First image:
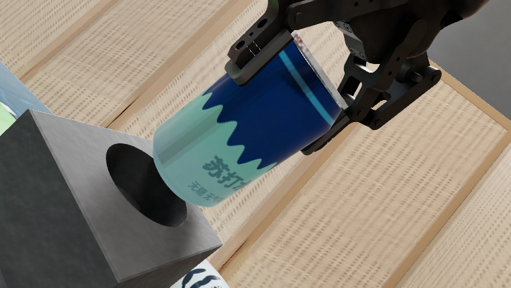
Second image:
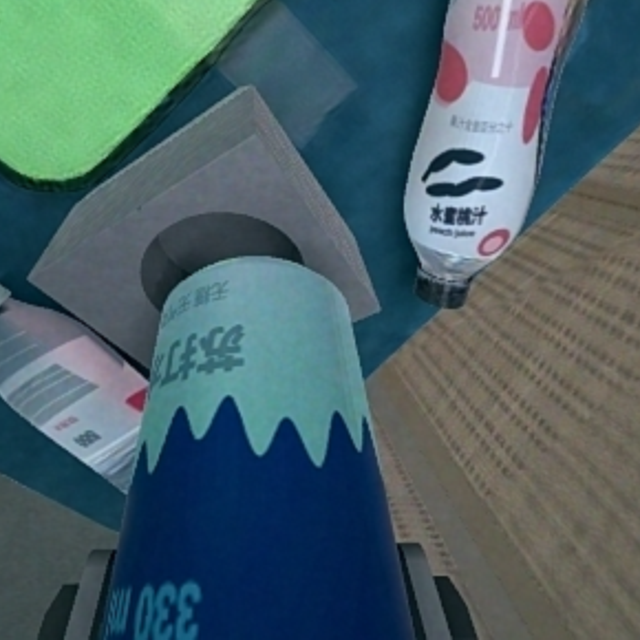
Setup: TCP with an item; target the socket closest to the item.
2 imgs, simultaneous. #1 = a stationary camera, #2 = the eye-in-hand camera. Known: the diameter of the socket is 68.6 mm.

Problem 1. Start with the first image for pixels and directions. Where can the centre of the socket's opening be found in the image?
[149, 183]
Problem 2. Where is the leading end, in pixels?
[181, 171]
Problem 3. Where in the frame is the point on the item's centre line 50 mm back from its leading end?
[237, 130]
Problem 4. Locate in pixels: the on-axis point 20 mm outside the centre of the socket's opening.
[171, 164]
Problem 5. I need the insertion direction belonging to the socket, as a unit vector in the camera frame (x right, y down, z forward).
[-0.76, 0.64, 0.15]
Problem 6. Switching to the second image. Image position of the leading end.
[255, 302]
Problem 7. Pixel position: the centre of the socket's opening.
[223, 280]
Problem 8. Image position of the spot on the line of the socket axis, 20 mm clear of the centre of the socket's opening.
[221, 317]
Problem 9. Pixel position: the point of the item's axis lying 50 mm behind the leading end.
[256, 450]
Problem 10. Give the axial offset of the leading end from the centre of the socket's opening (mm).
17.7 mm
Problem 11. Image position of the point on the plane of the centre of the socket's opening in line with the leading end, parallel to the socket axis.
[254, 270]
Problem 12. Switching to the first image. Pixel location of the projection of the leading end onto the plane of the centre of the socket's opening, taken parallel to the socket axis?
[163, 186]
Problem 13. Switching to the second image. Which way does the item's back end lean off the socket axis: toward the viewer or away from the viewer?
away
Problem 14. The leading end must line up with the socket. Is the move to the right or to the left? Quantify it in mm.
left, 12.6 mm
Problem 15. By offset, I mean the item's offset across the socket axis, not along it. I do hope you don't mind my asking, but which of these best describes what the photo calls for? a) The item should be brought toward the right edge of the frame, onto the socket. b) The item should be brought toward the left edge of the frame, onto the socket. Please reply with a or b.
b
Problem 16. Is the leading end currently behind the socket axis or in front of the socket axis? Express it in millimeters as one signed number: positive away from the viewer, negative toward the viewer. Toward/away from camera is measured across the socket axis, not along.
-6.0
